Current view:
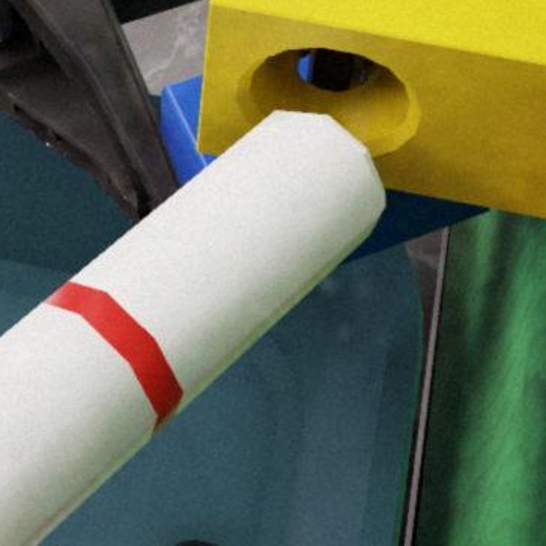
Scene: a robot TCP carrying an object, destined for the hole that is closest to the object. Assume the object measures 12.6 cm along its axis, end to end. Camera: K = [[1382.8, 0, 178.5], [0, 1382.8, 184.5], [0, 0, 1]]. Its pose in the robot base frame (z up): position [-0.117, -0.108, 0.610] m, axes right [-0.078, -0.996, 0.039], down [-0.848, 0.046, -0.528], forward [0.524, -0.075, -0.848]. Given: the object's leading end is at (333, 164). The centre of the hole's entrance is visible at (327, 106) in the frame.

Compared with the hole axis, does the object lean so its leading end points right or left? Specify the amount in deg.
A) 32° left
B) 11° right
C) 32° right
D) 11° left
C
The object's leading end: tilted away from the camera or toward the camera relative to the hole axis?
Away
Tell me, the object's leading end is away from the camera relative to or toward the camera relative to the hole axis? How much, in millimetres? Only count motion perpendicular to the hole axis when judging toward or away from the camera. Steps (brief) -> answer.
Leading end at (333, 164), hole at (327, 106)
Gap along the axis ≈ 6.8 mm
Pushed straight in, it lands at (340, 120)
Its miss has a component of 11.5 px away from the camera
Scale that way ≈ 4.7 px/mm
Offset = 11.5 / 4.7 = 2.4 mm
Final answer: Away, 2.4 mm
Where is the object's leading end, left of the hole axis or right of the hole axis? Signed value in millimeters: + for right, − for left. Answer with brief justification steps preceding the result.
Leading end at (333, 164), hole at (327, 106)
Gap along the axis ≈ 6.8 mm
Pushed straight in, it lands at (340, 120)
Its miss has a component of 15.3 px right
Scale that way ≈ 7.98 px/mm
Offset = 15.3 / 7.98 = 1.9 mm
Final answer: 1.9
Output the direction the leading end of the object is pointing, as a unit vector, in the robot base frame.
[0.66, -0.75, -0.05]
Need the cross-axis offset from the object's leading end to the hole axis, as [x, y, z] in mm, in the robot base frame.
[0.6, 1.9, 2.4]
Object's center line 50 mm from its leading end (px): (36, 424)
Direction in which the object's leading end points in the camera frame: [0.69, -0.57, 0.45]
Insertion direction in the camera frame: [0.20, -0.82, 0.53]
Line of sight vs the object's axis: 58°
